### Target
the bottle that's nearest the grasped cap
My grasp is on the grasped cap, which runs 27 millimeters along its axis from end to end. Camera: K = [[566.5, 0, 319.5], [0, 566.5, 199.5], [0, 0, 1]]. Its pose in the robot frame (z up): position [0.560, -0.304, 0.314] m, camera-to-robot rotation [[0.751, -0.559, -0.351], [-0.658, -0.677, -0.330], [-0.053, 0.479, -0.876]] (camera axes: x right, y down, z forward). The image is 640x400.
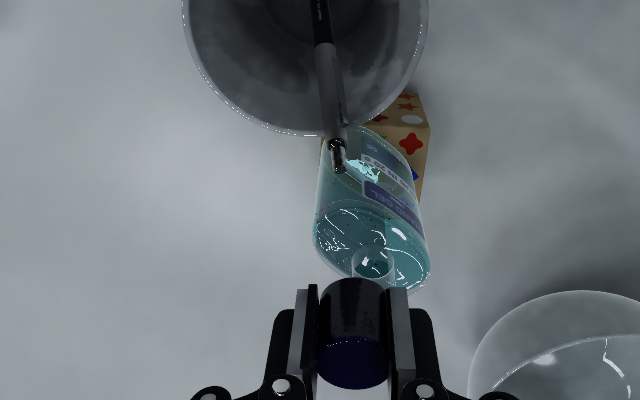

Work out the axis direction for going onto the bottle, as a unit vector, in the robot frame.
[0.00, 0.00, -1.00]

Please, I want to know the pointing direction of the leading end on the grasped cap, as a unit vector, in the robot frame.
[0.08, 0.08, -0.99]

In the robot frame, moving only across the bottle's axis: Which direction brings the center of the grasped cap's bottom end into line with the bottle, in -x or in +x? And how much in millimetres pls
7.2 mm +x

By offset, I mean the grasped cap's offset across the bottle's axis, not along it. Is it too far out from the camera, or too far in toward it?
Too far out from the camera, 3.3 mm.

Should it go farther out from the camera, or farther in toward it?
Farther in toward the camera, 3.3 mm.

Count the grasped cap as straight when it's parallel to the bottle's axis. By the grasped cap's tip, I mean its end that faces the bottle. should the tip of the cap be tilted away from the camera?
yes

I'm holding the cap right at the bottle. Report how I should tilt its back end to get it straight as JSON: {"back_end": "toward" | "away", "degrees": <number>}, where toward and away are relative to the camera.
{"back_end": "toward", "degrees": 6}

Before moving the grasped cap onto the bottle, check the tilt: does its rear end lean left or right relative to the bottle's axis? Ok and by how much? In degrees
1° left

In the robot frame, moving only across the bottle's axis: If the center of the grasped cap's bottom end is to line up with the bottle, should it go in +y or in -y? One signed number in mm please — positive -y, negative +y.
1.4
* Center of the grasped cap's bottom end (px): (354, 302)
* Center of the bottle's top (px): (372, 261)
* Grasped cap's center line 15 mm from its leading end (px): (354, 336)
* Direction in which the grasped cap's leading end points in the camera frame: [0.06, -0.57, 0.82]
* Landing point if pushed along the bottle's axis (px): (354, 269)
